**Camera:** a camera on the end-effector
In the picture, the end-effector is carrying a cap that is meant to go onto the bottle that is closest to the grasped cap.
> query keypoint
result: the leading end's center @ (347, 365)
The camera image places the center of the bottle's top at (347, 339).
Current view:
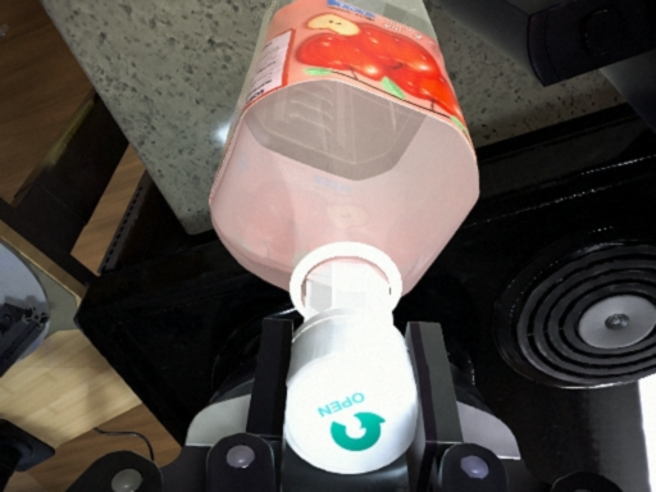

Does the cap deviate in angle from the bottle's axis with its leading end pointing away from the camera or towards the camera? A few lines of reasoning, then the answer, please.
If it were straight, the cap would be seen about 48° from end-on
It's seen about 30° from end-on
Its tail end leans 48 - 30 = 18° towards the camera, so its leading end points away from the camera
=> away

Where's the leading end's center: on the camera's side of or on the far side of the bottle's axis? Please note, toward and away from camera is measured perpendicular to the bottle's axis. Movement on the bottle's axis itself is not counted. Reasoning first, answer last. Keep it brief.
Leading end at (347, 365), bottle at (347, 339)
Gap along the axis ≈ 13.9 mm
Pushed straight on, it lands at (346, 324)
Its miss has a component of 14.5 px towards the camera
Scale that way ≈ 2.69 px/mm
Offset = 14.5 / 2.69 = 5.4 mm
=> camera's side

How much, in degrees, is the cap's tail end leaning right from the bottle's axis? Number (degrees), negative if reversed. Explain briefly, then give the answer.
Leading end at (347, 365)
20 mm back along its center line: (351, 413)
If it were straight, that would be at (348, 435)
The difference has a component of 3.1 px right
At about 4.64 px/mm, that's 3.1 / 4.64 = 0.7 mm
Its tail end leans asin(0.7 / 20) = 2° that way, so its leading end points left
=> 2

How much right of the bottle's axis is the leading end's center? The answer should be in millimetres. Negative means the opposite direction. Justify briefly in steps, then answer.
Leading end at (347, 365), bottle at (347, 339)
Gap along the axis ≈ 13.9 mm
Pushed straight on, it lands at (346, 324)
Its miss has a component of 0.6 px left
Scale that way ≈ 3.8 px/mm
Offset = 0.6 / 3.8 = 0.2 mm
=> -0.2

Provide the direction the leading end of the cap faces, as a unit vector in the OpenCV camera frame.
[-0.01, -0.33, 0.94]

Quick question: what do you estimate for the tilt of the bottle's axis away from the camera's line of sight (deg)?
46
